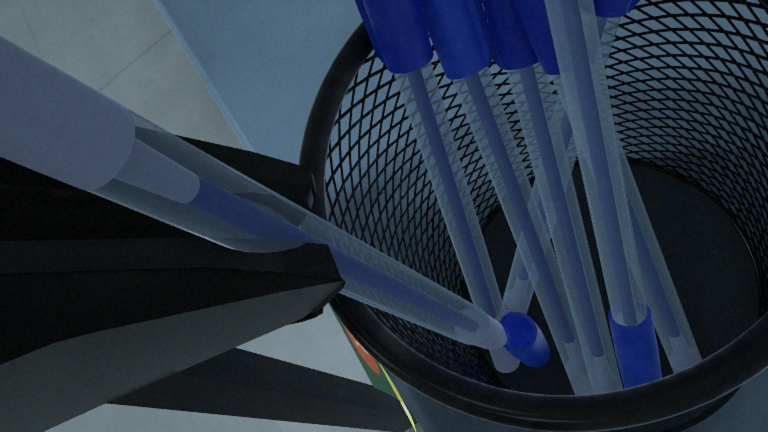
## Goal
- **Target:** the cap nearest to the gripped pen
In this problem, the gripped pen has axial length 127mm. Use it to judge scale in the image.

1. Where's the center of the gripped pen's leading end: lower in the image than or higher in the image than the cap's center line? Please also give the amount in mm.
3.0 mm lower
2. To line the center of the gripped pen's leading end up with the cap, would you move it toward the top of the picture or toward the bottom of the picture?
up
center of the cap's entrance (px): (516, 331)
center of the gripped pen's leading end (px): (507, 342)
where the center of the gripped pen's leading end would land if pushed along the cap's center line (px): (509, 344)
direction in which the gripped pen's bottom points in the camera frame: [0.44, 0.30, 0.85]
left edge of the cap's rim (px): (500, 332)
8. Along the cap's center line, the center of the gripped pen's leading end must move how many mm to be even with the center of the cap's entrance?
Hard to tell when looking along the axis: probably 0 to 9 mm. A side view would help.
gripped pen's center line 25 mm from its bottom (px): (471, 325)
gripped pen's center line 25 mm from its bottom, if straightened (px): (487, 323)
